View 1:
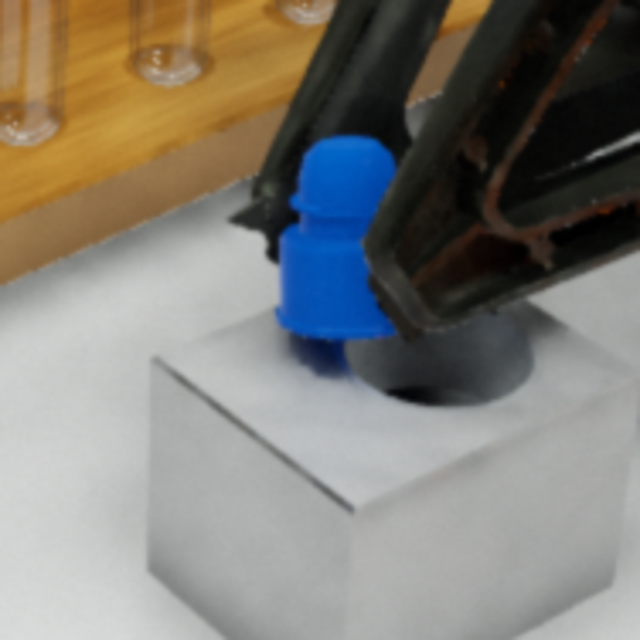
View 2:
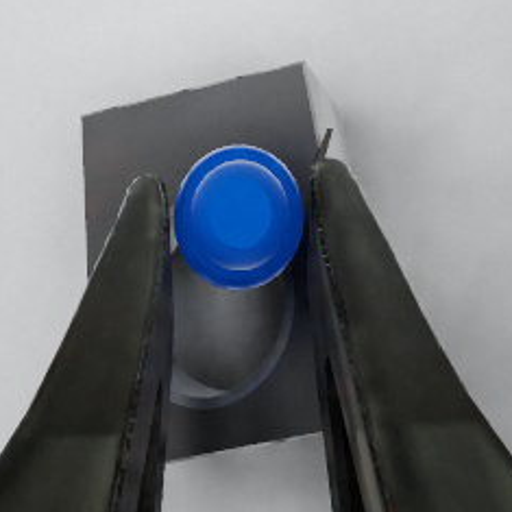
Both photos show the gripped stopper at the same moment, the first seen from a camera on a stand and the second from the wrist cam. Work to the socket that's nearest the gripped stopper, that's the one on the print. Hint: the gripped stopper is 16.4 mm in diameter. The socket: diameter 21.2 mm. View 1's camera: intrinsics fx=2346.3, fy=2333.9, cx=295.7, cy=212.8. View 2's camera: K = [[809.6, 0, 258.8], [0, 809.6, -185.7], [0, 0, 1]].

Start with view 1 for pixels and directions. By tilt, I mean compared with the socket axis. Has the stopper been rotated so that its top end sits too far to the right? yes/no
no
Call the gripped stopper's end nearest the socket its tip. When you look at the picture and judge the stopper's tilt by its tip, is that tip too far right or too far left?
The tip is too far right.
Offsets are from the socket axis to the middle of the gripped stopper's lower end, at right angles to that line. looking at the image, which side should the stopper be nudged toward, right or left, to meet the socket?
right
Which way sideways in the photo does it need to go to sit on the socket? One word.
right
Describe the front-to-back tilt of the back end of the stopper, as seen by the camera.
Leaning away from the camera
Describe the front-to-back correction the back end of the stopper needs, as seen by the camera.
Leaning toward the camera
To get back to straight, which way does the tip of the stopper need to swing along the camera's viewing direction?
Away from the camera
